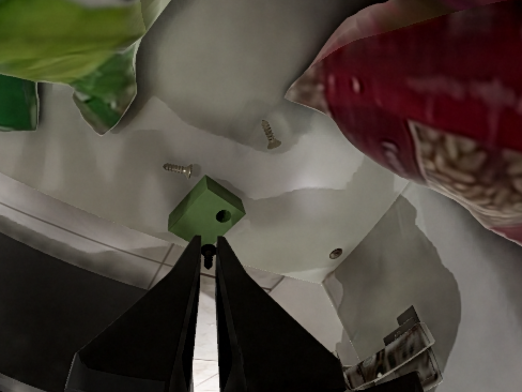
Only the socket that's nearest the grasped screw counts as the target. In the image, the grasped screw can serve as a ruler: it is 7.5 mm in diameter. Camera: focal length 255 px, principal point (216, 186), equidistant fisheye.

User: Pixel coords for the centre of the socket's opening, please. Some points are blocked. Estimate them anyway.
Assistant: (223, 216)
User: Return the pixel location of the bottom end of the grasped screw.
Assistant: (208, 249)
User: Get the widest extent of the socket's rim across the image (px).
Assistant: 16
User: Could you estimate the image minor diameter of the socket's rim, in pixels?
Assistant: 12
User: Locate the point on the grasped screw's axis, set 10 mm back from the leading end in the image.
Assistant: (208, 265)
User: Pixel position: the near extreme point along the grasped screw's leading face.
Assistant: (207, 243)
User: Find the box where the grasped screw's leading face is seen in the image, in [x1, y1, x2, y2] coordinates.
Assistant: [200, 243, 217, 255]
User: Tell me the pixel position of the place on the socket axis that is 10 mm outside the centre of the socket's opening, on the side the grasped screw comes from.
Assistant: (226, 228)
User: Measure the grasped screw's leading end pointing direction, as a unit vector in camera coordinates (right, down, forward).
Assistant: [0.00, -0.45, 0.89]
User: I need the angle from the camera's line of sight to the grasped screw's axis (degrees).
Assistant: 41
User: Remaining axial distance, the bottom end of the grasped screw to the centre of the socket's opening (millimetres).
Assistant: 24.9 mm
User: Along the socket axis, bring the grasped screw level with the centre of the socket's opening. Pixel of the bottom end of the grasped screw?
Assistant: (204, 216)
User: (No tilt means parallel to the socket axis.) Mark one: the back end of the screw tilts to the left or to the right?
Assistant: left
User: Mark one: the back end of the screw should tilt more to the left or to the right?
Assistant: right
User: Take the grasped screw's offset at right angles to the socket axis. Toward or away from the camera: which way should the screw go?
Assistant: Away from the camera
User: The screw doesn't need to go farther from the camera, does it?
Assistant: Yes, it does.
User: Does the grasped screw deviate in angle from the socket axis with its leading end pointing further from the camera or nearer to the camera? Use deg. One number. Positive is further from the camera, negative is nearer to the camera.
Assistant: 5
